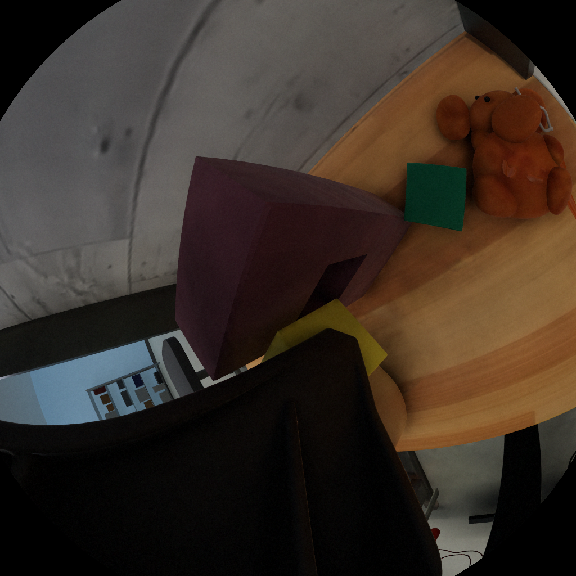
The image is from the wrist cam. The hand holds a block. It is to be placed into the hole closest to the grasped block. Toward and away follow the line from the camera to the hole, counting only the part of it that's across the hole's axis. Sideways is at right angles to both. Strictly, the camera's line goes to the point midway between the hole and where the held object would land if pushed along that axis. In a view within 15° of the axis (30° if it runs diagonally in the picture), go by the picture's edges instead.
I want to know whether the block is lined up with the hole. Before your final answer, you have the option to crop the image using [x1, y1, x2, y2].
[140, 150, 430, 440]
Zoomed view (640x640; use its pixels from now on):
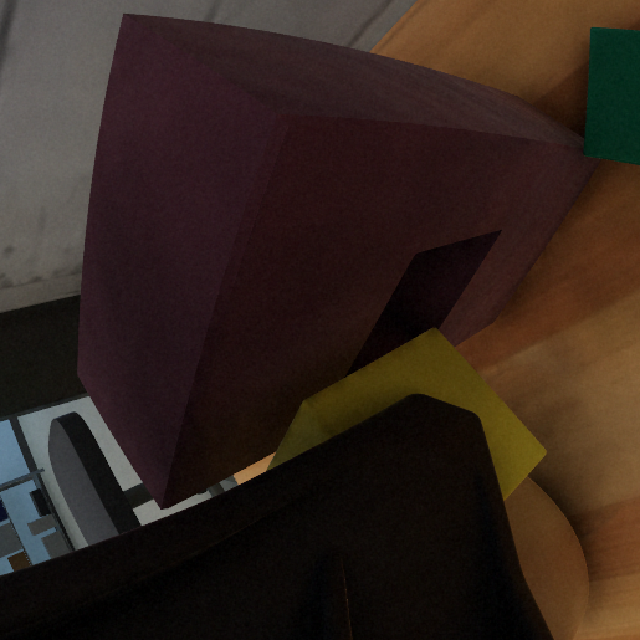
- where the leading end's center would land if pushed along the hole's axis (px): (331, 391)
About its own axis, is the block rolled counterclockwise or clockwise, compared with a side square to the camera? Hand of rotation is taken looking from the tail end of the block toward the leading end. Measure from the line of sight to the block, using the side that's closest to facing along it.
clockwise
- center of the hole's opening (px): (422, 310)
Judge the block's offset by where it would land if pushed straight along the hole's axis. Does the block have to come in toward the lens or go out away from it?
out
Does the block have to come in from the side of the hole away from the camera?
No
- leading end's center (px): (344, 406)
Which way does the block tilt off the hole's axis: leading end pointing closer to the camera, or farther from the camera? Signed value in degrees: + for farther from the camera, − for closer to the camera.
-2
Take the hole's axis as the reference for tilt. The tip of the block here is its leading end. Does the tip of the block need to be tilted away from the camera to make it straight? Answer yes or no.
yes
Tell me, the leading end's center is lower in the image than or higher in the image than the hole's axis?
lower
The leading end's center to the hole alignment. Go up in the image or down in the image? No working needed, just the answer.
up
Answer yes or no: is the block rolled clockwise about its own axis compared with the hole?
no
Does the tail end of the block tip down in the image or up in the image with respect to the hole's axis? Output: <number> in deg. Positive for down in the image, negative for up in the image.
5
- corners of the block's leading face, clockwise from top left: (301, 399), (435, 324), (372, 409), (260, 478)
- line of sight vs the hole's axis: 74 degrees
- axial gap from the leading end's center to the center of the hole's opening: 3.6 mm
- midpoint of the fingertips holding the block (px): (387, 459)
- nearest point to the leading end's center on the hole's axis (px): (437, 322)
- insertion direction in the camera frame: [-0.65, -0.64, 0.41]
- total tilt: 5 degrees
